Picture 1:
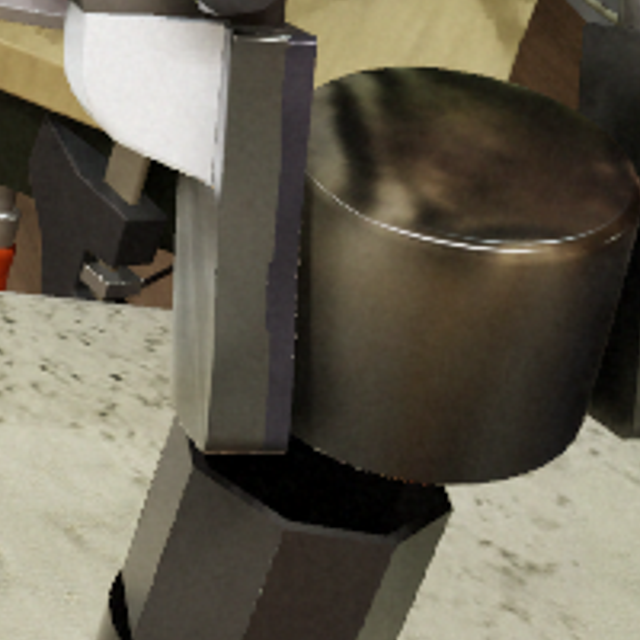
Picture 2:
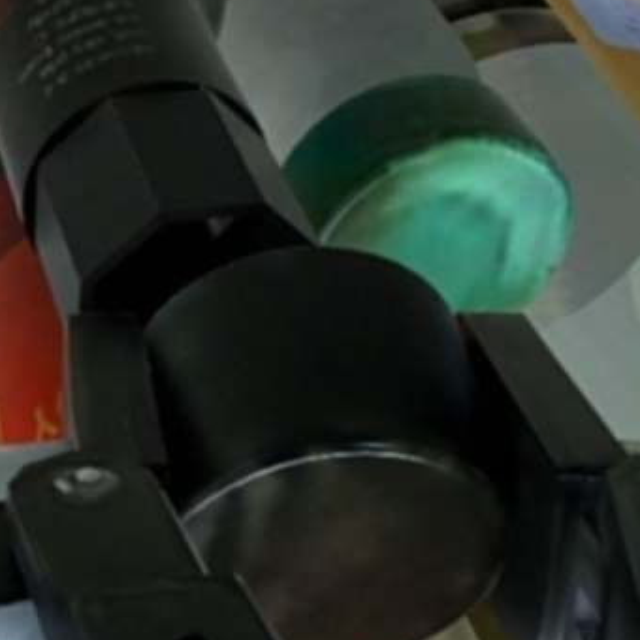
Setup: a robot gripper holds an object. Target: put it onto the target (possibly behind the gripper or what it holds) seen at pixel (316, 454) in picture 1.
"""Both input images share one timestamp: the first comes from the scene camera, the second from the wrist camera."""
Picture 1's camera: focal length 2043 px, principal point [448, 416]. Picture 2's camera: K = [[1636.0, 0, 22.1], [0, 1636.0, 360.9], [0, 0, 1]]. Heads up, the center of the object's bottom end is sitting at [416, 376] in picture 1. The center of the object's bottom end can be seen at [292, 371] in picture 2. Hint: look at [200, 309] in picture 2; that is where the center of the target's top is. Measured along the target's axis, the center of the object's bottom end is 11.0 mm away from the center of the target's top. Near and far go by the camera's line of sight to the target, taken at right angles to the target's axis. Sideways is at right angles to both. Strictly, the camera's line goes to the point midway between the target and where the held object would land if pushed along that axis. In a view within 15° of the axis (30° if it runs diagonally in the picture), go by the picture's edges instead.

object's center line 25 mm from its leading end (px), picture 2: [331, 563]
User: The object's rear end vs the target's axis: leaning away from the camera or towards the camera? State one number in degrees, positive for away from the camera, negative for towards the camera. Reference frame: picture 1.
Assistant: -6.4
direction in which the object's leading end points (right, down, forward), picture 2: [-0.03, -0.70, 0.72]
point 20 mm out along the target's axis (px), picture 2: [256, 438]
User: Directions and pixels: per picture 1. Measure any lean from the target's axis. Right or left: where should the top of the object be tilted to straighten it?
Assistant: right
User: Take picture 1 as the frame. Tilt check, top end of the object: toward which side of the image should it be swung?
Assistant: Right
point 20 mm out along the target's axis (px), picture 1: [381, 284]
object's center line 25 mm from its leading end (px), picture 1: [466, 153]
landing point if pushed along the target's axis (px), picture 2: [259, 304]
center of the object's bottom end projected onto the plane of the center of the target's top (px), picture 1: [379, 466]
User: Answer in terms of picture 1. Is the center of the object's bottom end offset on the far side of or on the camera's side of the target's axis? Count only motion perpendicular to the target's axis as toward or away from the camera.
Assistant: far side
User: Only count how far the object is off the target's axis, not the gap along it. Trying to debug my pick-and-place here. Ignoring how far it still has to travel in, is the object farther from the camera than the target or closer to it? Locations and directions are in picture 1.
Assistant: Farther
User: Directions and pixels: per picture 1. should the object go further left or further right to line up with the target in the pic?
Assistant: further left
